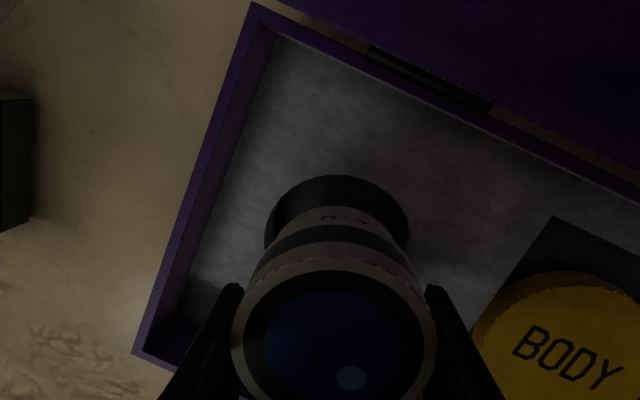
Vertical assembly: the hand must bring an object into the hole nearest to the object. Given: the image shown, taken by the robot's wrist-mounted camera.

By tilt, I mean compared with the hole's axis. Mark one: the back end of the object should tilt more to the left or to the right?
left
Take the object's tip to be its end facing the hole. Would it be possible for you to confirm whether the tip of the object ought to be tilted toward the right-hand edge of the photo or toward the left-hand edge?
It ought to be tilted toward the right-hand edge.
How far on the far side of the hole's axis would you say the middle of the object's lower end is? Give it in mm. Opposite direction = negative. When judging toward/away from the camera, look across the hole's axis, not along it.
5.7
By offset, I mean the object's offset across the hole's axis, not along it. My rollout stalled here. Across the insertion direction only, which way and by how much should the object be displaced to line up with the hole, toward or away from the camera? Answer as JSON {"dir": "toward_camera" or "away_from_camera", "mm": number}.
{"dir": "toward_camera", "mm": 5.7}
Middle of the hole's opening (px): (336, 247)
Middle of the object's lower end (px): (334, 266)
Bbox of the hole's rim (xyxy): [264, 174, 412, 311]
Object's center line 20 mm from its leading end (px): (333, 295)
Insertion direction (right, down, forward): [0.11, -0.29, 0.95]
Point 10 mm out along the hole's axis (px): (334, 258)
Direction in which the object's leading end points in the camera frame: [0.05, -0.30, 0.95]
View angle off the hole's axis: 25°
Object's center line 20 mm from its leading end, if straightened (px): (329, 294)
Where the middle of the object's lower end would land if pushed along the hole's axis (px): (335, 260)
